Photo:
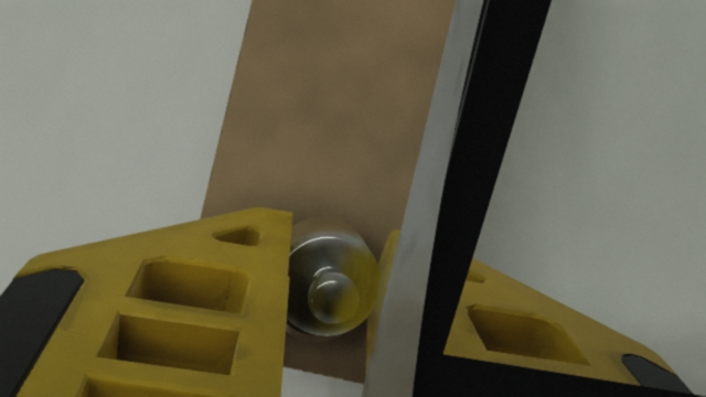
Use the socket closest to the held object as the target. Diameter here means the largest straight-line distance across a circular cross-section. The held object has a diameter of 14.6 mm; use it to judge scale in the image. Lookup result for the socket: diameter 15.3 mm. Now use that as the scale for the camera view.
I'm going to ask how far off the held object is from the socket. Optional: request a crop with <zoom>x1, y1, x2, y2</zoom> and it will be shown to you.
<zoom>190, 120, 460, 390</zoom>
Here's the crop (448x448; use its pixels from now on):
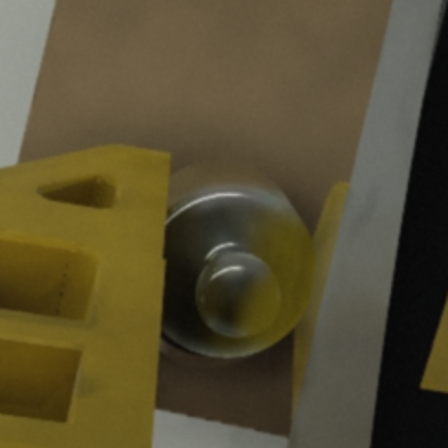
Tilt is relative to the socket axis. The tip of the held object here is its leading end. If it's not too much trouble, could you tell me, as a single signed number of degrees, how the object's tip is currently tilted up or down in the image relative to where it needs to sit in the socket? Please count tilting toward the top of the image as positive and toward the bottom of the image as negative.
+13°
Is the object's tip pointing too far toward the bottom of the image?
No
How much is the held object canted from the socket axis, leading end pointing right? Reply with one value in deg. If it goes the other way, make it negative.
-5
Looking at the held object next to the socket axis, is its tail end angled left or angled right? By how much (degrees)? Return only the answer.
5° right
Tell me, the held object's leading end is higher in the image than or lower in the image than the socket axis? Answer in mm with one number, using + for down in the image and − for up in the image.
-4.4
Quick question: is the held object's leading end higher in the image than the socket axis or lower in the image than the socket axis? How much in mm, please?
4.4 mm higher
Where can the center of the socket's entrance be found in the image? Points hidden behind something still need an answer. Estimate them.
(209, 285)
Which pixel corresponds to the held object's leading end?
(216, 237)
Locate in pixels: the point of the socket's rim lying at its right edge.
(290, 285)
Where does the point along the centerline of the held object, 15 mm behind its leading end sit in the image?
(231, 280)
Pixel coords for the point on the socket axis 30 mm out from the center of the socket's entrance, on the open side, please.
(208, 297)
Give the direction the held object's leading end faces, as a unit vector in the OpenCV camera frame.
[-0.12, -0.15, 0.98]
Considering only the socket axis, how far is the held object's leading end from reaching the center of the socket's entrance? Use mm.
Can't tell exactly from nearly end-on: about 0 to 12 mm. A look from the side would settle it.
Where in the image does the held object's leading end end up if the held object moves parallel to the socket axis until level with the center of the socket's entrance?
(216, 238)
